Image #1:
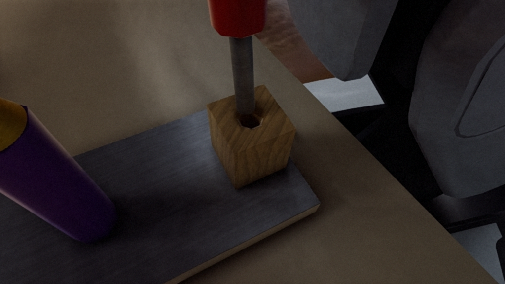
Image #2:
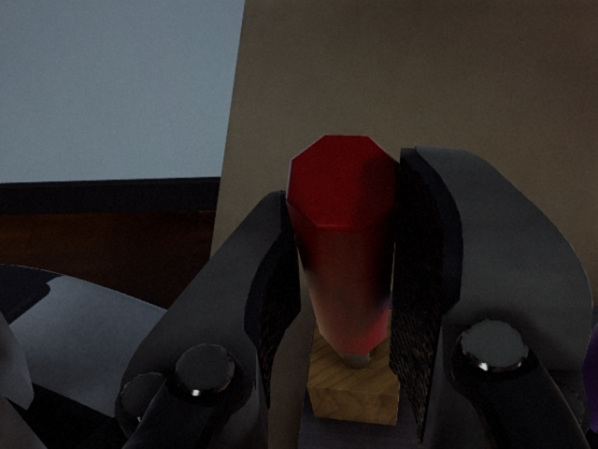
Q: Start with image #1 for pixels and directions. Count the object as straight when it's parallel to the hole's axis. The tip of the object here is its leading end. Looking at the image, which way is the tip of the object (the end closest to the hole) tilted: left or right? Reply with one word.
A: right
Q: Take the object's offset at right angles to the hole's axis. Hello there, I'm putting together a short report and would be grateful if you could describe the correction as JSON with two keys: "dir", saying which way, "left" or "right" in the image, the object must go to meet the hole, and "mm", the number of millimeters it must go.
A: {"dir": "right", "mm": 2.2}
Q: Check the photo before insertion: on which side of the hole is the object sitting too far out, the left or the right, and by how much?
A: The left, 2.2 mm
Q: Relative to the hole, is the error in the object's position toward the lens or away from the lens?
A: Away from the lens
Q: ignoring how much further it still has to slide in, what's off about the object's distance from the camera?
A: it's too far
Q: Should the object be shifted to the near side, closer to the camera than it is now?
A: Yes
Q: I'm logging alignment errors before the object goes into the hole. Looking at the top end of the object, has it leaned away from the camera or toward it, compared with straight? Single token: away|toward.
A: away
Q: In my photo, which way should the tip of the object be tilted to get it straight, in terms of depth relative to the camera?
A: Away from the camera
